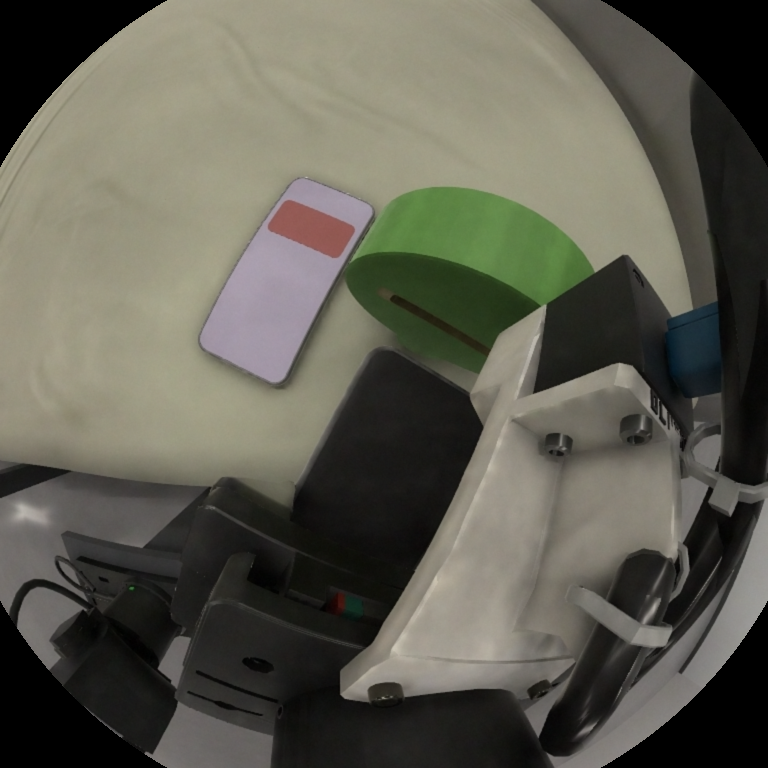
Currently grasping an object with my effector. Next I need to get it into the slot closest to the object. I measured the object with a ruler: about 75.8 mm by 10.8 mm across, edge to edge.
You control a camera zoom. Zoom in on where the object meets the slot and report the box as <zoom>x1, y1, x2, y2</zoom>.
<zoom>230, 210, 620, 600</zoom>
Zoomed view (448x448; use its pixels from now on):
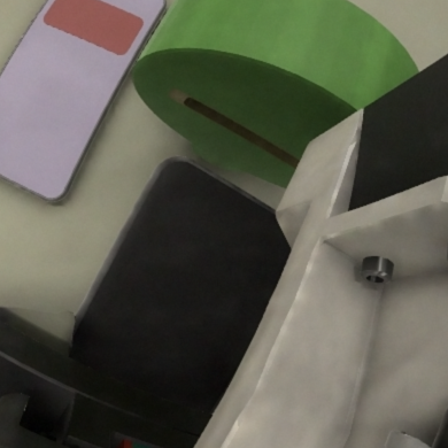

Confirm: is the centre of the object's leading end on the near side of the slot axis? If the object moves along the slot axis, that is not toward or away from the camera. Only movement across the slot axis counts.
No

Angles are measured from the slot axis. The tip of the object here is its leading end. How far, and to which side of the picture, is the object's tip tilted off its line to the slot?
2° to the right

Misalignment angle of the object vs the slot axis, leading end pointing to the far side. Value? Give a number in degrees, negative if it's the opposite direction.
3
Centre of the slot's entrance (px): (263, 143)
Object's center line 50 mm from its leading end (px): (189, 295)
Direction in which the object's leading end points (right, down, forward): [0.47, -0.87, 0.12]
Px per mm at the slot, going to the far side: 0.7
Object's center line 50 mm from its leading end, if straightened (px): (193, 297)
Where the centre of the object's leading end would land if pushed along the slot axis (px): (263, 147)
